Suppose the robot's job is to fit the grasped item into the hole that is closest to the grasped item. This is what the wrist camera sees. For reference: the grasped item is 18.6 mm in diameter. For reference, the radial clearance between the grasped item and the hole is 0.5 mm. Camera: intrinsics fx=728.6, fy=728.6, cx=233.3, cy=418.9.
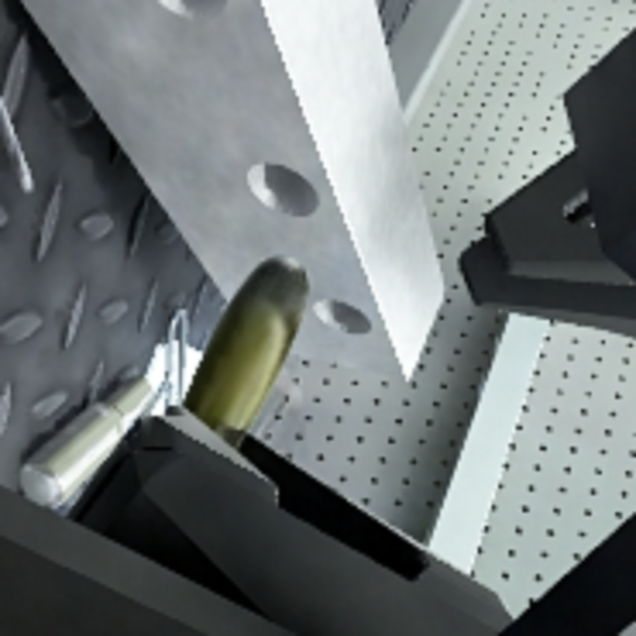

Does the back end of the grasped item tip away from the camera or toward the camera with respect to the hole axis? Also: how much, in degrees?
Toward, 2°
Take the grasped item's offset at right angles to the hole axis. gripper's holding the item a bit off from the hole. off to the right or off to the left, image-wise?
to the right
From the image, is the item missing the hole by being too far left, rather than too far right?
No
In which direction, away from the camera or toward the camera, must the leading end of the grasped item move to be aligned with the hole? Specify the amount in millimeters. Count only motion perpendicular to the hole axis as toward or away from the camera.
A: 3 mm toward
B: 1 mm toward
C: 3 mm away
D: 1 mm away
A
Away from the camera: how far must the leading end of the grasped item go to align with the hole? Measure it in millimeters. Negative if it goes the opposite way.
-3
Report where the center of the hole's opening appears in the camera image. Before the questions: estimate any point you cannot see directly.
[283, 191]
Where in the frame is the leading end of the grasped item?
[287, 267]
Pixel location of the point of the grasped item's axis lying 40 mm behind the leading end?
[222, 404]
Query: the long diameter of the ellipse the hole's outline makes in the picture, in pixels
78 px
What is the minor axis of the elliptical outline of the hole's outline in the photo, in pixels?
44 px
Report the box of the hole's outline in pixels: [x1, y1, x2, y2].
[247, 163, 319, 216]
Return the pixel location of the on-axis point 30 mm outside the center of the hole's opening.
[233, 288]
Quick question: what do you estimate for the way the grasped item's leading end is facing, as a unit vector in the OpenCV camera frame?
[0.41, -0.87, 0.29]
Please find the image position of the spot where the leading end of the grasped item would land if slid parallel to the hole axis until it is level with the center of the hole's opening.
[313, 213]
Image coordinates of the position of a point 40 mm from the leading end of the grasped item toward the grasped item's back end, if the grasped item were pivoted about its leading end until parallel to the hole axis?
[220, 405]
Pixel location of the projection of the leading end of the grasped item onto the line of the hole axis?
[255, 245]
